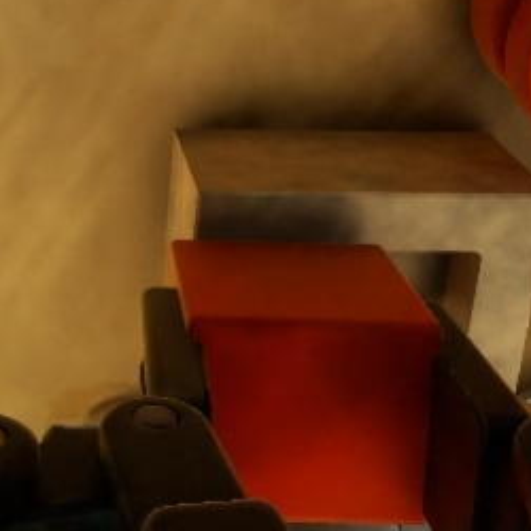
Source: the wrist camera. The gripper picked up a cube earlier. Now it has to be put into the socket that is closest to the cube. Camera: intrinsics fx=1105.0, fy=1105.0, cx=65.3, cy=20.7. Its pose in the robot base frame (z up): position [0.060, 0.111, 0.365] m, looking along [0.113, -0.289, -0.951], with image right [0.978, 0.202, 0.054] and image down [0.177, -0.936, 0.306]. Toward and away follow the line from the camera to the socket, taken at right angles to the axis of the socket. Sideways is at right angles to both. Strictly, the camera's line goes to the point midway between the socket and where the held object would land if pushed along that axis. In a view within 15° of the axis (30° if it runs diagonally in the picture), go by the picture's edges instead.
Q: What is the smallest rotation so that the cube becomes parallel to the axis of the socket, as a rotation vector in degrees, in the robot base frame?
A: [9, 7, 0]
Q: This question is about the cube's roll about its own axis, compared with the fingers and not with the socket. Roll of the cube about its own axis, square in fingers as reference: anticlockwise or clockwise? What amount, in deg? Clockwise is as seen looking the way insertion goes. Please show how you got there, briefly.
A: Across its leading end, its midline runs from [167, 322] to [377, 328]
Square in the fingers, that would run from [167, 321] to [376, 330]
So it's rolled about 1° anticlockwise
Answer: 1° anticlockwise
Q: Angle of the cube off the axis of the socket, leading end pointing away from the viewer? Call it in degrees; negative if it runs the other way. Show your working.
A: Leading end at [271, 325]
30 mm back along its center line: [307, 416]
If it were straight, that would be at [323, 453]
The difference has a component of 37.4 px toward the viewer
At about 6.2 px/mm, that's 37.4 / 6.2 = 6.0 mm
Its tail end leans asin(6.0 / 30) = 12° that way, so its leading end points away from the viewer
Answer: 12
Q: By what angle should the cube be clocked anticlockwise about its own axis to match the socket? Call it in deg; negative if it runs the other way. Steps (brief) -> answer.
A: Across its leading end, its midline runs from [167, 322] to [377, 328]
Matched to the socket, that would run from [167, 321] to [376, 330]
So it's rolled about 1° anticlockwise
Answer: -1
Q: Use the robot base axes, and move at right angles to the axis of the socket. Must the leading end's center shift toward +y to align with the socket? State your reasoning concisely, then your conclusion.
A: Move to the right ≈ 10.7 mm, along [0.80, 0.60, 0.00]
Move away from the viewer ≈ 12.4 mm, along [0.60, -0.80, 0.00]
y: 10.7 × 0.6 + 12.4 × -0.8 = -3.5 mm
Answer: no
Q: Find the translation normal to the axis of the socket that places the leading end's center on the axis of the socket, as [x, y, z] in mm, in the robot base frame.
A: [16.0, -3.5, 0.0]
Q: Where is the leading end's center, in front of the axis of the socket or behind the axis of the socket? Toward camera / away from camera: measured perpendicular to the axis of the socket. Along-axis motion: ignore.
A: in front
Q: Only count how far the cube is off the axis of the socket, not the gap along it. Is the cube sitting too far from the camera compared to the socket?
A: No
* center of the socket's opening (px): [352, 342]
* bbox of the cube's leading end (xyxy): [164, 236, 381, 414]
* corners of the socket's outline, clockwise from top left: [245, 249], [482, 251], [452, 429], [227, 429]
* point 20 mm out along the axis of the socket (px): [392, 421]
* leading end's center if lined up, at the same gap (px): [360, 358]
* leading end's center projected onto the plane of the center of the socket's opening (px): [265, 310]
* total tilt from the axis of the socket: 12°
